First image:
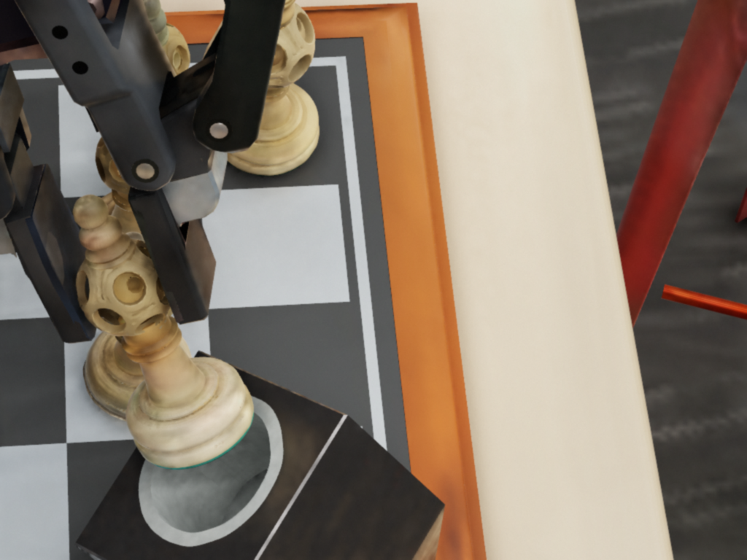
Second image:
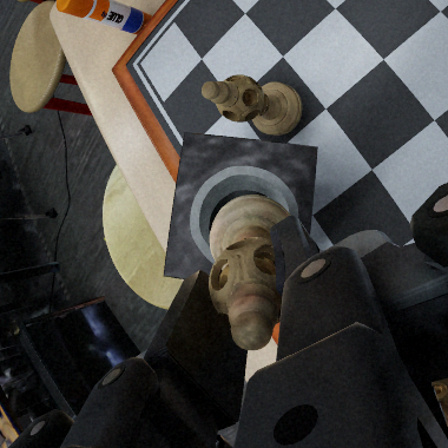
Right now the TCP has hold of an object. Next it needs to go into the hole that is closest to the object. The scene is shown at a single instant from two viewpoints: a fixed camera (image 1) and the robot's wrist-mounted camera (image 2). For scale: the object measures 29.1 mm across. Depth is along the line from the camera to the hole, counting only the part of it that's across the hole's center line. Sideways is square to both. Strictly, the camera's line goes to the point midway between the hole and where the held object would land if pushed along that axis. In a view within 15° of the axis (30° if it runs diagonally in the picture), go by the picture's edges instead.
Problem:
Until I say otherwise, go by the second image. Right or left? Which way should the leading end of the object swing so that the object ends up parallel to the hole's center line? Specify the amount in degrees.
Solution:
0 degrees
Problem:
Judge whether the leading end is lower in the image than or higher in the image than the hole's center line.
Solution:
Lower
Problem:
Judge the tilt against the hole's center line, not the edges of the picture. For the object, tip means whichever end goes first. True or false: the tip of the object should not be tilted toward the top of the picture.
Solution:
True
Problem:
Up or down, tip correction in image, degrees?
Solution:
Down 21°
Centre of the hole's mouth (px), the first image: (210, 467)
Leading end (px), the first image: (197, 428)
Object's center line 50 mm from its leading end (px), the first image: (120, 264)
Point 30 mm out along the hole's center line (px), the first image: (138, 409)
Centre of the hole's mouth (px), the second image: (244, 218)
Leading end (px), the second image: (253, 234)
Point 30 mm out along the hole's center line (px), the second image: (241, 206)
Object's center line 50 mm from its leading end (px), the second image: (251, 298)
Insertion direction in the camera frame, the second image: [-0.01, 0.16, 0.99]
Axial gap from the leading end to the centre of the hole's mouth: 6.4 mm
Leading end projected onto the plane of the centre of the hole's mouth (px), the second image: (253, 236)
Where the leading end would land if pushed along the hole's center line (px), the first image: (212, 440)
